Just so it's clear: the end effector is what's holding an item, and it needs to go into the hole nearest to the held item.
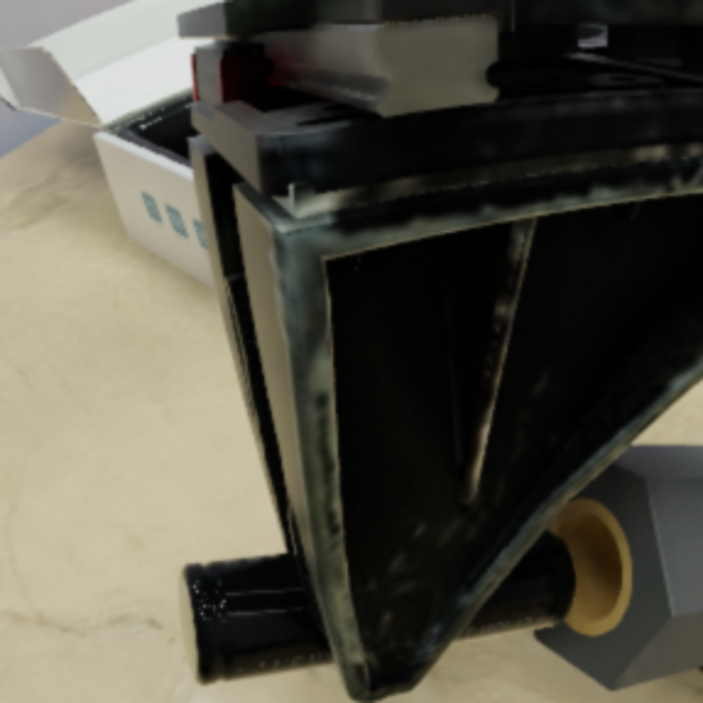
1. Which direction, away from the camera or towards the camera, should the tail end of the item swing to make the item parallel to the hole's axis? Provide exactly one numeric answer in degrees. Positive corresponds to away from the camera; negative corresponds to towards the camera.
-3
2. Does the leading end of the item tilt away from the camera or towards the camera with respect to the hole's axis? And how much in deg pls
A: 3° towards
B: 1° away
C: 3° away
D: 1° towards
A
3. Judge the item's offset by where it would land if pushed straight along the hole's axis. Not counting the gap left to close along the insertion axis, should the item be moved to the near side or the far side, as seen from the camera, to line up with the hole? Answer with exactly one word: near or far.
near
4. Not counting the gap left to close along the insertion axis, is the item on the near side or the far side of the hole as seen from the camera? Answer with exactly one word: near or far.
far
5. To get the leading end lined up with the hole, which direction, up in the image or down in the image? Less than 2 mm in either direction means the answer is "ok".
ok
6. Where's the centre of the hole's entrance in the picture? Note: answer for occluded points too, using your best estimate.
x=584, y=567
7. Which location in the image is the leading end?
x=552, y=575
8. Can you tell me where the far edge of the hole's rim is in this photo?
x=551, y=572
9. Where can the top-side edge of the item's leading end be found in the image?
x=546, y=525
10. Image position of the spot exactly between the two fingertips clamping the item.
x=403, y=614
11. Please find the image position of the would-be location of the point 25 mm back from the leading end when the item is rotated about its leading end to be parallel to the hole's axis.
x=434, y=591
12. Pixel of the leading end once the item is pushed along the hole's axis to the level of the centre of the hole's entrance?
x=564, y=573
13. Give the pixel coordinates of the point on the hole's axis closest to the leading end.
x=572, y=569
